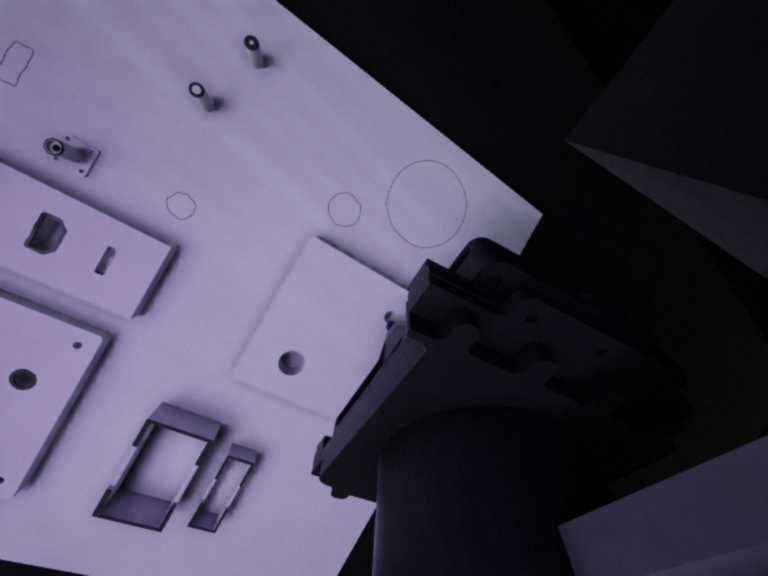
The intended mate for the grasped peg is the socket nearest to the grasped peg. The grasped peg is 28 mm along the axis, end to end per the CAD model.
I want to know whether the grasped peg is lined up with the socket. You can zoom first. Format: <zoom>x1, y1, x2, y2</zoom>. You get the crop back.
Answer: <zoom>320, 270, 420, 370</zoom>
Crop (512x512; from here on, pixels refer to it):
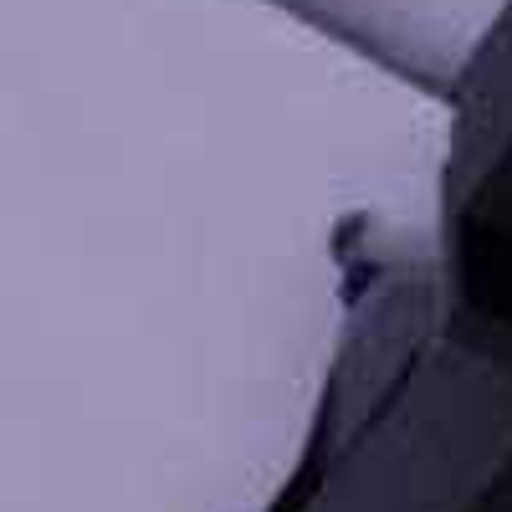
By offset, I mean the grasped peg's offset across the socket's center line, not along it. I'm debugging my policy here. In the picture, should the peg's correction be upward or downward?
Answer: Upward
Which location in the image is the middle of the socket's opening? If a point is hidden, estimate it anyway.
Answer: (361, 242)
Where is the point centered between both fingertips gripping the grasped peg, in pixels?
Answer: (418, 311)
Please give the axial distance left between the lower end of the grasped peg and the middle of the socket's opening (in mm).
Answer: 2.5 mm
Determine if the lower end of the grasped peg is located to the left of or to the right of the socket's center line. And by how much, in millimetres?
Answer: 0.0 mm
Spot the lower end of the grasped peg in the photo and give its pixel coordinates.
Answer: (366, 287)
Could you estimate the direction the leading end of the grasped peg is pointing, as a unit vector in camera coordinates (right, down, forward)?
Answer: [-0.23, -0.21, 0.95]
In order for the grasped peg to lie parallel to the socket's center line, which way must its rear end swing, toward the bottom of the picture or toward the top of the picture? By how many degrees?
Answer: Hard to tell from this view: probably between 49° up and 11° down. I'd look again from closer, or from another side.
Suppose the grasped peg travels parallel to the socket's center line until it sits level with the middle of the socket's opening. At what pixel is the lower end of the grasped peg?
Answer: (361, 282)
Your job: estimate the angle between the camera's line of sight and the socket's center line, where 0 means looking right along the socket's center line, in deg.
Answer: 21°
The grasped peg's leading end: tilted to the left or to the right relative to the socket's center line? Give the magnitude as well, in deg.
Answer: Can't tell exactly from this view: somewhere between 26° left and 33° right. A closer look or another angle would help.
